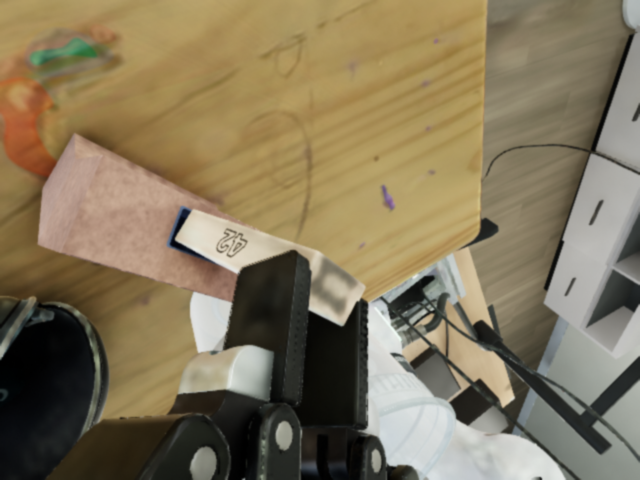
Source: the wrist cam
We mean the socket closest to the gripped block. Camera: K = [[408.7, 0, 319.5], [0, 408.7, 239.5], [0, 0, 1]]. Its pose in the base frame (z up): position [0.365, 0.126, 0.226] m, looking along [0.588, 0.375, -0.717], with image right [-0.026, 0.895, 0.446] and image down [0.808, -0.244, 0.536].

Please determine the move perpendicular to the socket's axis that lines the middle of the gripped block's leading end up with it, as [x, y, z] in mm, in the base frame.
[-0.1, -0.2, 0.0]
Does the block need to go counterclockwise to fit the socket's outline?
Yes
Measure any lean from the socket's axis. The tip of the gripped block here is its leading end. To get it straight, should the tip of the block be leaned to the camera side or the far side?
Lean it 3° to the camera side.
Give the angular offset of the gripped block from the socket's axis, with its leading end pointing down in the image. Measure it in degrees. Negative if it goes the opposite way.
-7
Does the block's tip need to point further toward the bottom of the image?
Yes
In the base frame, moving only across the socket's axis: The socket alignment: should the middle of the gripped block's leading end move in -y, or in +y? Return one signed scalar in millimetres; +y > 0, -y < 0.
-0.2
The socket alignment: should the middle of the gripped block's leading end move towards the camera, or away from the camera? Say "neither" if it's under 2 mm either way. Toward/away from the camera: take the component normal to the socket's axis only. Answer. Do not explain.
neither
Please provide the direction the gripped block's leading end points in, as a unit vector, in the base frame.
[0.28, -0.28, -0.92]
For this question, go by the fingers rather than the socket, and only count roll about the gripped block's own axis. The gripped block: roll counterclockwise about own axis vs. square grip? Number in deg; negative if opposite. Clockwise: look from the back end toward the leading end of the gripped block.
1
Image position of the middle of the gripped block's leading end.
[207, 238]
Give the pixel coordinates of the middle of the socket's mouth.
[204, 237]
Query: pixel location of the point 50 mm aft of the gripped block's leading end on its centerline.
[280, 269]
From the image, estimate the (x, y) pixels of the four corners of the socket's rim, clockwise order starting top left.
[183, 207], [235, 231], [223, 265], [169, 245]
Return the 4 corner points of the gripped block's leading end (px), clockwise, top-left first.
[192, 208], [238, 237], [221, 265], [173, 239]
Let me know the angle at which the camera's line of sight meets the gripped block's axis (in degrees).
30°
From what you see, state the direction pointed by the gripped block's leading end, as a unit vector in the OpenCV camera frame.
[-0.67, -0.20, 0.72]
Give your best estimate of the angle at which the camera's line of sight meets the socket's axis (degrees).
31°
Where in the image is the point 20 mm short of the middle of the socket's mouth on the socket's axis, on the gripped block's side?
[232, 242]
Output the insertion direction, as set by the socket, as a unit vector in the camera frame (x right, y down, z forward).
[-0.73, -0.09, 0.68]
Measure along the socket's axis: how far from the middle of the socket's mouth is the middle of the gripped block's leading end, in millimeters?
2.3 mm
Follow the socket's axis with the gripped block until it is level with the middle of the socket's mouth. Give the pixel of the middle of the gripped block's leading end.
[204, 237]
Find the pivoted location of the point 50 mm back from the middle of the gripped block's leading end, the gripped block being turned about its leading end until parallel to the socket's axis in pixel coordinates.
[290, 250]
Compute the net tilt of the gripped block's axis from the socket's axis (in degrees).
8°
